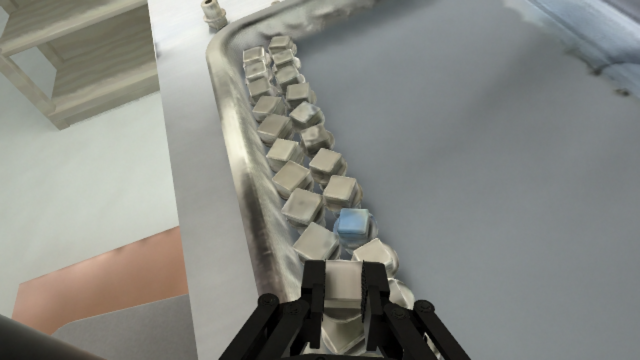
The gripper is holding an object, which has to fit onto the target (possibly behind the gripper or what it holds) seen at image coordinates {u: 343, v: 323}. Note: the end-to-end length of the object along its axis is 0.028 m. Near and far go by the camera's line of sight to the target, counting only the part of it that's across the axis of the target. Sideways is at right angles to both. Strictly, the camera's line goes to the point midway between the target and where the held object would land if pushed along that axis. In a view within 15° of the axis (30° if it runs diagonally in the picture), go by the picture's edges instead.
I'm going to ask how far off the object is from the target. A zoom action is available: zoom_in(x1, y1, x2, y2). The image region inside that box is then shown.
zoom_in(290, 240, 410, 360)
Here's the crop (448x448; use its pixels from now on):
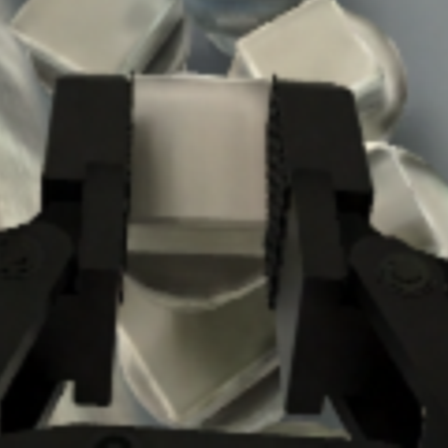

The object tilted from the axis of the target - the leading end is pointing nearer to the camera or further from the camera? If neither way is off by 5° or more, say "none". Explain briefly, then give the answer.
Leading end at (185, 236)
20 mm back along its center line: (193, 175)
If it were straight, that would be at (155, 172)
The difference has a component of 19.0 px nearer to the camera
At about 8.06 px/mm, that's 19.0 / 8.06 = 2.4 mm
Its back end leans asin(2.4 / 20) = 7° that way, so its leading end points further from the camera
=> Further

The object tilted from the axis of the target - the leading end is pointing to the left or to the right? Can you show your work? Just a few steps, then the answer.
Leading end at (185, 236)
20 mm back along its center line: (193, 175)
If it were straight, that would be at (155, 172)
The difference has a component of 33.0 px to the right
At about 8.68 px/mm, that's 33.0 / 8.68 = 3.8 mm
Its back end leans asin(3.8 / 20) = 11° that way, so its leading end points to the left
=> Left

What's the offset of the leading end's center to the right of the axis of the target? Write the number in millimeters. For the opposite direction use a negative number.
2.7

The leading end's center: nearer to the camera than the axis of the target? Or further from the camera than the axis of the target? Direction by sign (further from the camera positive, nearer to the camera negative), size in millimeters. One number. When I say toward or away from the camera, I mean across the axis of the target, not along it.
3.4

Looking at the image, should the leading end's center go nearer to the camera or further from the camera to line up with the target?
Nearer
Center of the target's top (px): (198, 310)
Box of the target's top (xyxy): [91, 202, 310, 427]
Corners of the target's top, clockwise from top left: (91, 292), (219, 202), (310, 328), (176, 427)
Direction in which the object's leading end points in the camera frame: [-0.01, 0.60, 0.80]
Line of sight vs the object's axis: 20°
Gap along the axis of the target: 15.1 mm
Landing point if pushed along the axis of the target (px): (205, 278)
